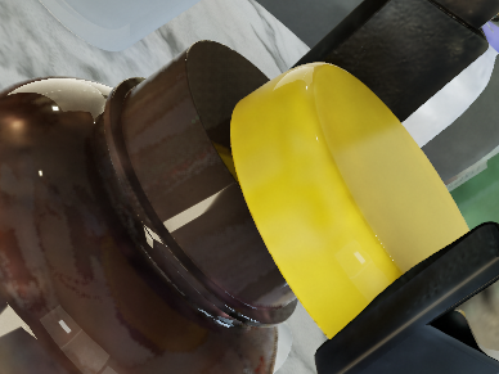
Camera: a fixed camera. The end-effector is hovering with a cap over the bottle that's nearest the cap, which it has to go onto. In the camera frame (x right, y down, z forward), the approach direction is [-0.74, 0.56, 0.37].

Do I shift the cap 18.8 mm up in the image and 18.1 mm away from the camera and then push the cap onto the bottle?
No. Swing the cap's rear end 2 deg up in the image, pivoting on its leading end. Then make that move, and push it straight on.
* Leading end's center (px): (333, 241)
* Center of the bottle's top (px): (275, 149)
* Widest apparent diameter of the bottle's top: 273 px
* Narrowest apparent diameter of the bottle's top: 92 px
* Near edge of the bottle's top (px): (230, 173)
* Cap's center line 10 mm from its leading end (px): (382, 211)
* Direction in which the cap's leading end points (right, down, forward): [-0.77, 0.53, 0.36]
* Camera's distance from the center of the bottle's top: 25.5 cm
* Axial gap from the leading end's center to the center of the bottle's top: 5.9 mm
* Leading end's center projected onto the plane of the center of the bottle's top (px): (305, 259)
